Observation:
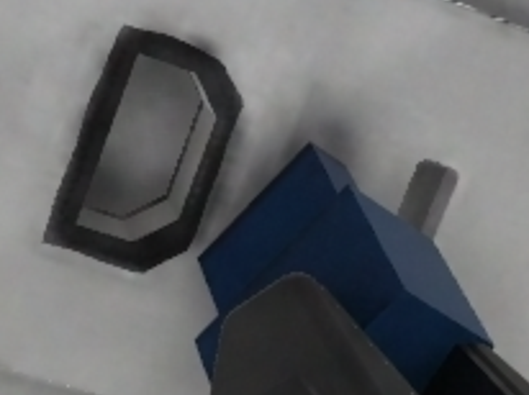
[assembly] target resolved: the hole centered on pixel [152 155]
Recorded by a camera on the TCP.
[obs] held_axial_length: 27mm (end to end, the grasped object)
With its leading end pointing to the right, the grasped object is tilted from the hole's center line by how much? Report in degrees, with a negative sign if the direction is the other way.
-5
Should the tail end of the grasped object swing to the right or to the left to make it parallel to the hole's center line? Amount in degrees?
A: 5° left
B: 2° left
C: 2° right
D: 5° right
A
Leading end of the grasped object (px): (280, 218)
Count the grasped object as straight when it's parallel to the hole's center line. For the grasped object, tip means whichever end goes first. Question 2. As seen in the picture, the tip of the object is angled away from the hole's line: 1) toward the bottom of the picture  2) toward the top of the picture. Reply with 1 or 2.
2
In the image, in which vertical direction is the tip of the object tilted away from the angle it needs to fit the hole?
Up
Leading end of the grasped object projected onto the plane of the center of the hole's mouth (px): (272, 208)
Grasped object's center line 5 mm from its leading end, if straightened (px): (291, 232)
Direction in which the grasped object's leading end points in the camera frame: [-0.28, -0.60, 0.75]
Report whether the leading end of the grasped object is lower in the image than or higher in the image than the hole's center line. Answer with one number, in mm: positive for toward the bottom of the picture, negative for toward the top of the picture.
6.1
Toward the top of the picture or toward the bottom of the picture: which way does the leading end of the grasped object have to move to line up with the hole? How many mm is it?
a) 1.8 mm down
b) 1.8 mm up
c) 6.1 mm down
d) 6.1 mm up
d
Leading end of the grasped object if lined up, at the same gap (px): (157, 164)
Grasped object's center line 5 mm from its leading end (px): (294, 248)
